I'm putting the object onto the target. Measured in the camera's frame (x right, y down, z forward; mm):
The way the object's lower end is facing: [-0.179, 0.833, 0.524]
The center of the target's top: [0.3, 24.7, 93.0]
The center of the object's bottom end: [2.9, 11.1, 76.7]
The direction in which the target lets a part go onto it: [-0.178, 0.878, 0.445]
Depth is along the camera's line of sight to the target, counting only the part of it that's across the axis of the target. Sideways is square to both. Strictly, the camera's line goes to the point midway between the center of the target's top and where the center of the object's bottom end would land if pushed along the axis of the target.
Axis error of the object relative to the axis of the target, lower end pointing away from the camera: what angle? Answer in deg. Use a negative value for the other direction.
5
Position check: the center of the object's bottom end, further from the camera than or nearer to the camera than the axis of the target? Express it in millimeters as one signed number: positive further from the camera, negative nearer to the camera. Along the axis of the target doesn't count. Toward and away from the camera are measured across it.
-8.5
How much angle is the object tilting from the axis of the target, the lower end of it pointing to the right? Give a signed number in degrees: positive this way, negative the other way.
-1
